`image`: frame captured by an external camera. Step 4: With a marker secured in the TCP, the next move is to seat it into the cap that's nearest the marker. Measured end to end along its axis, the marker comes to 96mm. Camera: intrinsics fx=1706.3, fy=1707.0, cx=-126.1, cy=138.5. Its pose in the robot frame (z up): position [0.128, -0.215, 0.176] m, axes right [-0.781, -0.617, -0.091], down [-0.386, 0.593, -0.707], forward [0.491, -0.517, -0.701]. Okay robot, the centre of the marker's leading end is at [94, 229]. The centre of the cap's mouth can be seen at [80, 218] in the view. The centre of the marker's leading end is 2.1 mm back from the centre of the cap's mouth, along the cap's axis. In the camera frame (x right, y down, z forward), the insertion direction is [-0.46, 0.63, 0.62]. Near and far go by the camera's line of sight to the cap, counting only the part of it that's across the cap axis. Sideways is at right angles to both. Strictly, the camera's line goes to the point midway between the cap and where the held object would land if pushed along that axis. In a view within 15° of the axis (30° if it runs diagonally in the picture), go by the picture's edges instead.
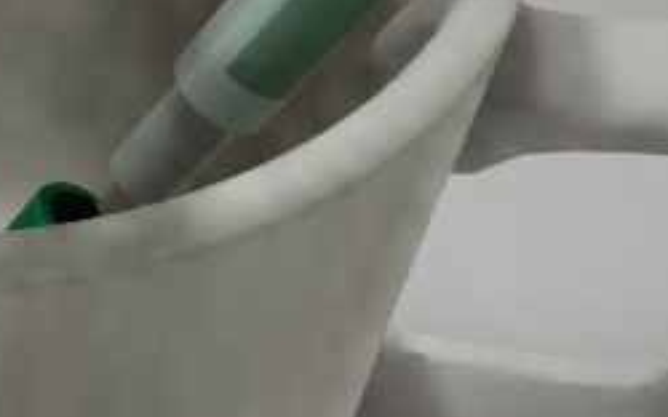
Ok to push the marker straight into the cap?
Not yet. Shift the marker 0.18 cm left and 0.25 cm to the far side. Then slide it straight in.

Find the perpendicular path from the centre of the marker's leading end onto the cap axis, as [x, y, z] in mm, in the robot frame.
[2.0, -2.4, 0.0]

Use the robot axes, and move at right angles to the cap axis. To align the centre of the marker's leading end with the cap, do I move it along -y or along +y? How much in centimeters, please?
0.24 cm -y

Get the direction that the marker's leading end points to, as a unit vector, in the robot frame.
[0.43, 0.31, -0.85]

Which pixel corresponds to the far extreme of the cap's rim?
[94, 203]

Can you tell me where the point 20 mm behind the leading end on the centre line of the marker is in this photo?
[210, 102]

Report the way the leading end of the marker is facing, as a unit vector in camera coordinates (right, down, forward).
[-0.45, 0.62, 0.64]

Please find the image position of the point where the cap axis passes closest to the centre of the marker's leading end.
[91, 206]

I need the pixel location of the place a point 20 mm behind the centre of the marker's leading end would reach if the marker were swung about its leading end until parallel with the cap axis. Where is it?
[211, 98]

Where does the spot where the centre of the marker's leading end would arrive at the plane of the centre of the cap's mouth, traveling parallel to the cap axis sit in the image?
[83, 241]

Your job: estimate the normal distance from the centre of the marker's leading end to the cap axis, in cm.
0.31
